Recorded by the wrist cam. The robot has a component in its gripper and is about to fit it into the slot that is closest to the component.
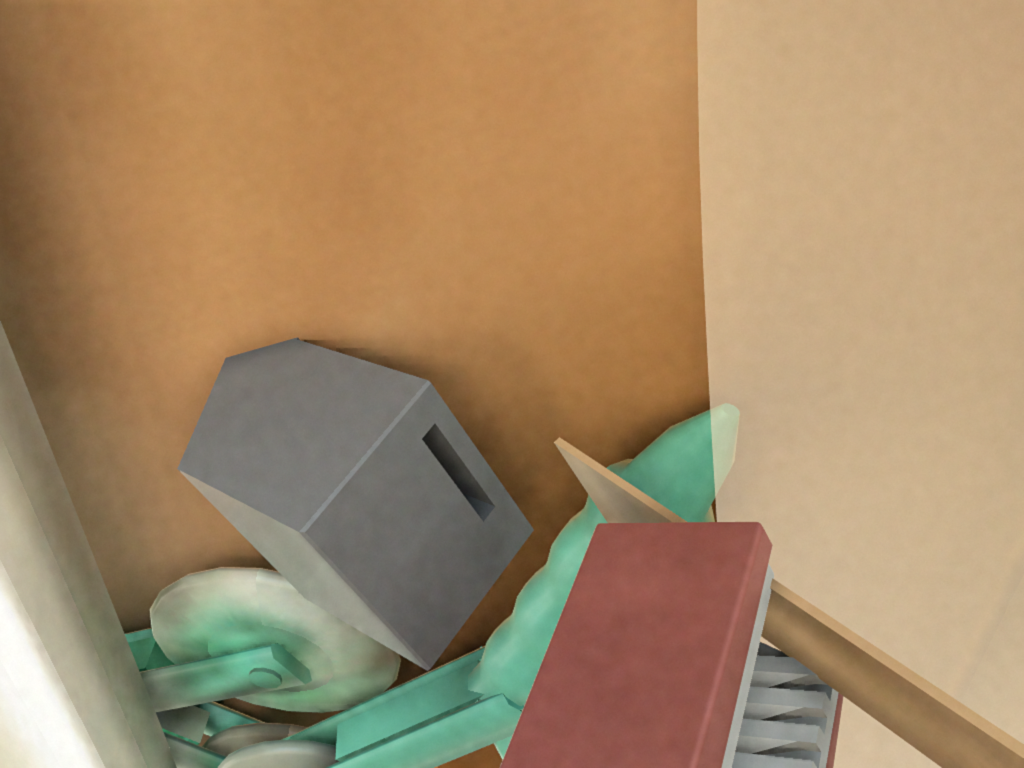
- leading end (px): (585, 483)
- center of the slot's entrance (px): (460, 474)
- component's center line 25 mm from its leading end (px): (708, 568)
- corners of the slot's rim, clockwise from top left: (434, 422), (495, 506), (483, 521), (421, 439)
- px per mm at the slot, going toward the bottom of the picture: 6.8
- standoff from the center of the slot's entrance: 22.7 mm
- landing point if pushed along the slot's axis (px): (471, 442)
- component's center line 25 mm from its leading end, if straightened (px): (741, 538)
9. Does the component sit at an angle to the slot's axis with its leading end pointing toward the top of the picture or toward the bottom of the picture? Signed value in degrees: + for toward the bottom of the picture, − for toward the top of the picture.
-11
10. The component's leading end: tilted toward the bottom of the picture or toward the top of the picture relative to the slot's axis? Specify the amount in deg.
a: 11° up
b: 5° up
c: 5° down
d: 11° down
a
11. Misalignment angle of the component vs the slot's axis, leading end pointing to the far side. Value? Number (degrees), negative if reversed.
9
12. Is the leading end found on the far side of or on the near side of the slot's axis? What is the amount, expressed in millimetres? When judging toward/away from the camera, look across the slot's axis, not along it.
0.0 mm
